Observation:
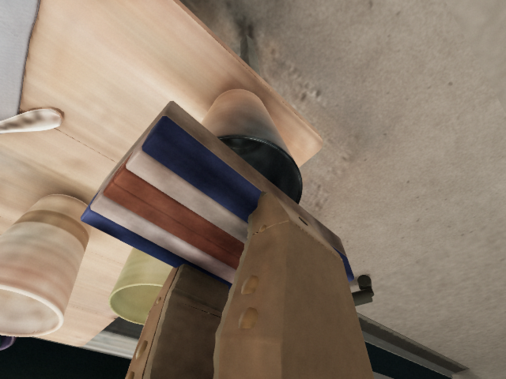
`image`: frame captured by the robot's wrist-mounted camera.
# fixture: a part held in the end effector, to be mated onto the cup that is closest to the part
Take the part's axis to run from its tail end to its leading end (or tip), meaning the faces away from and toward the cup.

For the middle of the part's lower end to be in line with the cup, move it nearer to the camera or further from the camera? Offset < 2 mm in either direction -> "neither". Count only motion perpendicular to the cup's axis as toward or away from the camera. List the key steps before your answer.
Leading end at (235, 211), cup at (238, 194)
Gap along the axis ≈ 7.5 mm
Pushed straight on, it lands at (235, 202)
Its miss has a component of 7.5 px further from the camera
Scale that way ≈ 1.28 px/mm
Offset = 7.5 / 1.28 = 5.9 mm
Answer: nearer

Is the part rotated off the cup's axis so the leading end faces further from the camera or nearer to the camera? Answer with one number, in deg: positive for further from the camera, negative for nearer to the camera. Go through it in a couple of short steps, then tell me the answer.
If it were straight, the part would be seen about 44° from end-on
It's seen about 43° from end-on
Its tail end leans 44 - 43 = 1° nearer to the camera, so its leading end points further from the camera
Answer: 1

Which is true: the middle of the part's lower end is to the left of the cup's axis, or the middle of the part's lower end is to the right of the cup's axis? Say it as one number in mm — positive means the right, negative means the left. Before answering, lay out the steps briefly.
Leading end at (235, 211), cup at (238, 194)
Gap along the axis ≈ 7.5 mm
Pushed straight on, it lands at (235, 202)
Its miss has a component of 2.5 px to the left
Scale that way ≈ 1.72 px/mm
Offset = 2.5 / 1.72 = 1.5 mm
Answer: -1.5
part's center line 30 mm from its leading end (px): (234, 253)
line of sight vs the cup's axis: 41 degrees
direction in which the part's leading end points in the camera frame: [-0.03, -0.62, 0.78]
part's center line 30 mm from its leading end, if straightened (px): (235, 254)
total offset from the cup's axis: 6.0 mm
